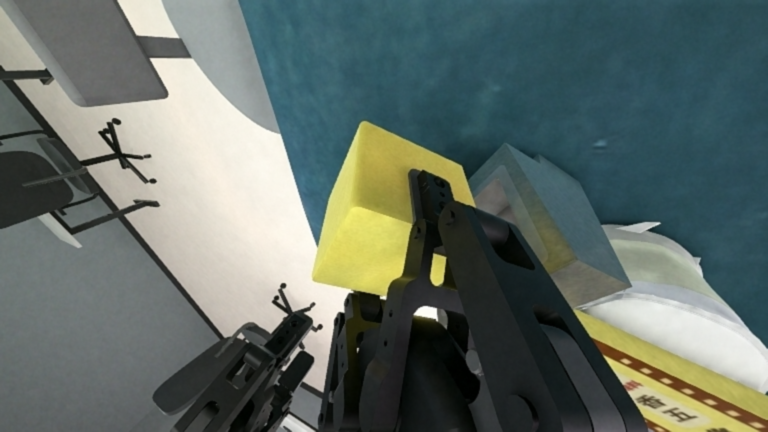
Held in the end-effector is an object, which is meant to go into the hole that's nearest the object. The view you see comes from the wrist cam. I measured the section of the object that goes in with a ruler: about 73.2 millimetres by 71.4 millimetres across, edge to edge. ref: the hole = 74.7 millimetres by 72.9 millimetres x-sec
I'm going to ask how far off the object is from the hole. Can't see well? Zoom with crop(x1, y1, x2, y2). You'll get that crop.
crop(260, 22, 670, 432)
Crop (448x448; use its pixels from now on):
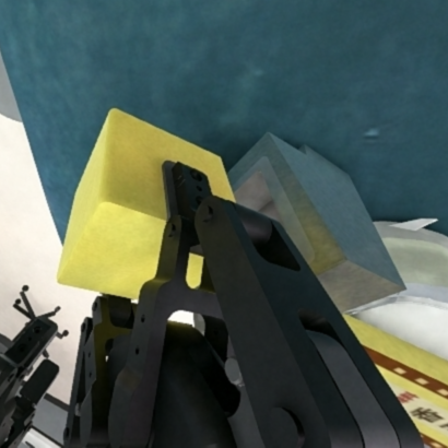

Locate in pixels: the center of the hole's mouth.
(232, 237)

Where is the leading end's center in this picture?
(195, 232)

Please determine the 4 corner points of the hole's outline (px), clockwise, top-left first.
(195, 228), (259, 168), (298, 252), (204, 307)

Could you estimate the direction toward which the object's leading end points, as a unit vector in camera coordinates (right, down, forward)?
[0.89, 0.31, 0.34]

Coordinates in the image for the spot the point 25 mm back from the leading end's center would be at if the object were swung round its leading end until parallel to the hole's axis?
(160, 217)

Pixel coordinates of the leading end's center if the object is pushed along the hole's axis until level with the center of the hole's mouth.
(236, 249)

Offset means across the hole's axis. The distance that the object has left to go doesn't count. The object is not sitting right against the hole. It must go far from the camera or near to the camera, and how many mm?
Far from the camera, by 8.8 mm.

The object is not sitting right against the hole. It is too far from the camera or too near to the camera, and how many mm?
Too near to the camera, by 8.8 mm.

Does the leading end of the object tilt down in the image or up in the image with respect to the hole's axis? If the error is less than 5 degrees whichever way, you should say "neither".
neither

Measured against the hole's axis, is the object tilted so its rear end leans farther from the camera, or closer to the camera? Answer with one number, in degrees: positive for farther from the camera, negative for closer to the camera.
-4

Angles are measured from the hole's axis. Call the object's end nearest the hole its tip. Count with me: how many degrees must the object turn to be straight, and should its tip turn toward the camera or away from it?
4 degrees, toward the camera.

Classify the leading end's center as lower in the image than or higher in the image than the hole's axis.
Lower
